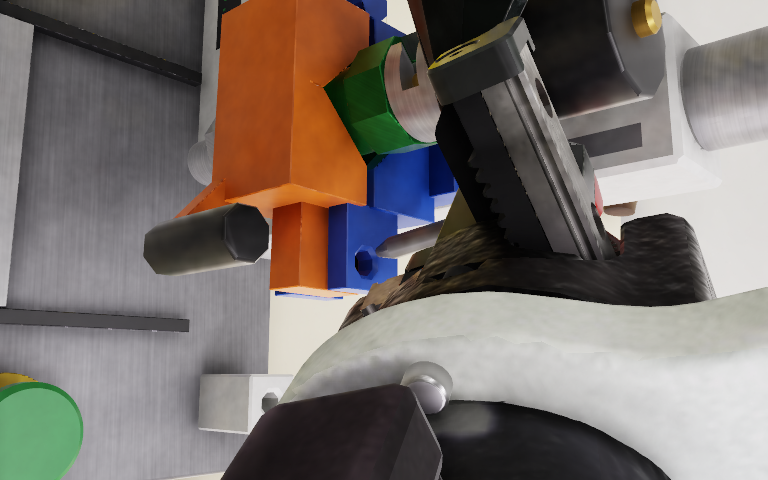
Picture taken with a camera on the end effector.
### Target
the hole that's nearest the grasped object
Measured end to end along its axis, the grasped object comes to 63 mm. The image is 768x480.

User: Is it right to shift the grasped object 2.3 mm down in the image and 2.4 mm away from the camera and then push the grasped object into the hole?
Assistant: Not yet. That move goes the wrong way. Swing the grasped object's back end 8 degrees down in the image and 14 degrees towards the camera, pivoting on its leading end. Shift the grasped object 2.3 mm down in the image and 2.4 mm towards the camera. Then guide it straight in.
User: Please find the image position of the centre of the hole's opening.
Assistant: x=366, y=262
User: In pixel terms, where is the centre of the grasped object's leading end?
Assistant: x=377, y=252
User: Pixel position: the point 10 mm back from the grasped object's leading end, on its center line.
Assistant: x=407, y=243
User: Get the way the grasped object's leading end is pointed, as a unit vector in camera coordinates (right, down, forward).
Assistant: [-0.86, 0.28, 0.44]
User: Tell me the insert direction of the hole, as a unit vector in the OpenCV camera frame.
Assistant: [-0.75, 0.12, 0.65]
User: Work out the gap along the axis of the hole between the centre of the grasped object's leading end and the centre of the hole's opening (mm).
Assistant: 2.3
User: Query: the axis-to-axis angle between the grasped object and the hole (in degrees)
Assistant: 16
